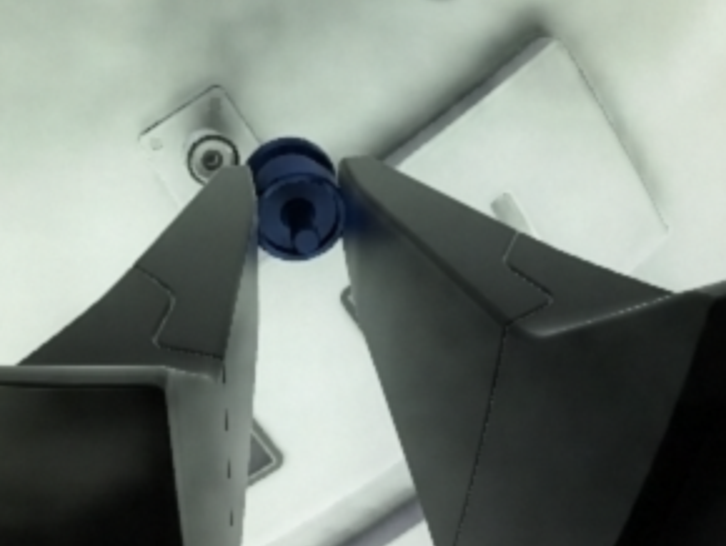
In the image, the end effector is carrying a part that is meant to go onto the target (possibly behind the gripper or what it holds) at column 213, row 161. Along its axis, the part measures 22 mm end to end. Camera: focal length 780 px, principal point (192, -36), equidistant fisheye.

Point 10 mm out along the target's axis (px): (219, 168)
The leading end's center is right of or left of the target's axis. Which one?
Right
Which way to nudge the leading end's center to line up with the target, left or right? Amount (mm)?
Left, 10.7 mm
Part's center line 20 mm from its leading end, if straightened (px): (316, 199)
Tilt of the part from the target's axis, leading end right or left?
Right
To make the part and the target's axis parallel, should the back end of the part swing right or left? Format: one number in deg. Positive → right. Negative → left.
4
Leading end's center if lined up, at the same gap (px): (216, 164)
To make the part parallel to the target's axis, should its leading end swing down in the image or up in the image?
Down
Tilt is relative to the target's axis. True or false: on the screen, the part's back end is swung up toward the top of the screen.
False
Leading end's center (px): (287, 180)
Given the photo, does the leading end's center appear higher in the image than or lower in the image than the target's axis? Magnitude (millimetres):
Lower, 2.7 mm
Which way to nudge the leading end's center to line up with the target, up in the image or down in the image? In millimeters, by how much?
Up, 2.7 mm
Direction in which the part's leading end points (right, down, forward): [0.01, -0.08, 1.00]
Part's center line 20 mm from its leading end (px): (304, 235)
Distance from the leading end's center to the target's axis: 11.1 mm
